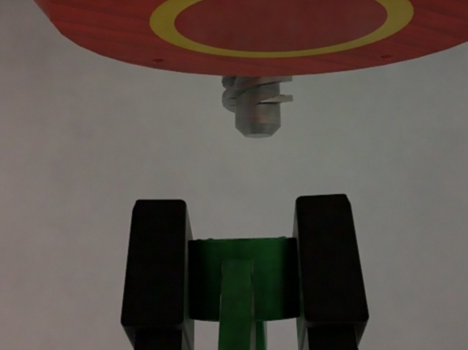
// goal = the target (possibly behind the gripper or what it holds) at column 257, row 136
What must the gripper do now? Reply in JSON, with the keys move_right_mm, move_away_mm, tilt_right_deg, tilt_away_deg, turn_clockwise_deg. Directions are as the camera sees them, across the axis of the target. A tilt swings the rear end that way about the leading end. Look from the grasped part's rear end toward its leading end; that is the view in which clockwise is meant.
{"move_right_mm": 2.1, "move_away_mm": 0.7, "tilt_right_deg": -2, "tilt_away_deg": -3, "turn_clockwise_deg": 0}

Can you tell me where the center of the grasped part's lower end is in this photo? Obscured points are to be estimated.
(243,237)

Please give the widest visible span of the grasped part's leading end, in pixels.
123 px

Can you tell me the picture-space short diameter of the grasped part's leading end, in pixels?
1 px

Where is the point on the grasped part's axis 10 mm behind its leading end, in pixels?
(245,307)

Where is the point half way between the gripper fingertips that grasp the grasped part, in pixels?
(243,234)

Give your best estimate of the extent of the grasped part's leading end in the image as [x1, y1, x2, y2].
[182, 235, 304, 239]

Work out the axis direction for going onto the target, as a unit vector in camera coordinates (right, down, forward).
[0.02, -0.98, 0.21]

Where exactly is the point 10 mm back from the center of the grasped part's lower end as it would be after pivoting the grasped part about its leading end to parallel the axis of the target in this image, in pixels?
(242,307)

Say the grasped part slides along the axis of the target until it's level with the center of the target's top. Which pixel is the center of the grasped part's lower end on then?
(244,135)
